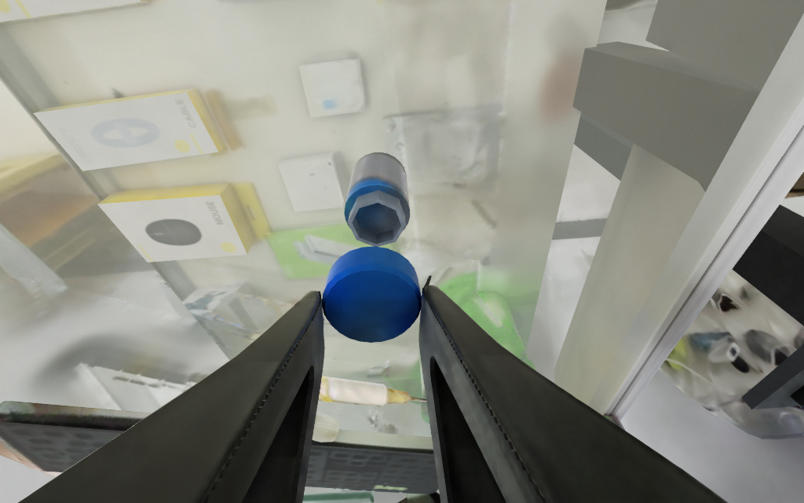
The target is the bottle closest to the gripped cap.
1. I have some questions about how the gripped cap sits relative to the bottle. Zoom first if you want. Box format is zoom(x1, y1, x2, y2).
zoom(240, 140, 460, 360)
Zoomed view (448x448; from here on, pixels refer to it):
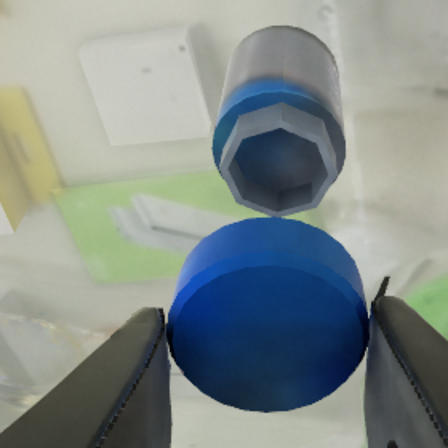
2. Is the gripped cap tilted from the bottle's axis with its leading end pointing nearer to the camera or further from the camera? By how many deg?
further, 9 deg
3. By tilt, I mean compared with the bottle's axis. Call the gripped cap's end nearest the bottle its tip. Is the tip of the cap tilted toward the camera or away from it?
away
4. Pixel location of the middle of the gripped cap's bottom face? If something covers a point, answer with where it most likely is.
(270, 297)
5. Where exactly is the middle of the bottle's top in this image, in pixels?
(278, 172)
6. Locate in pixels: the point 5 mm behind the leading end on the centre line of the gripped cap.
(269, 320)
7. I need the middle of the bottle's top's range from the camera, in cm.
11.5 cm
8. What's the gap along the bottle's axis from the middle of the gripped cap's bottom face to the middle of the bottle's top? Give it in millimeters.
32 mm
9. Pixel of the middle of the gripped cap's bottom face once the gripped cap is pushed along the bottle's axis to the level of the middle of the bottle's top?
(277, 171)
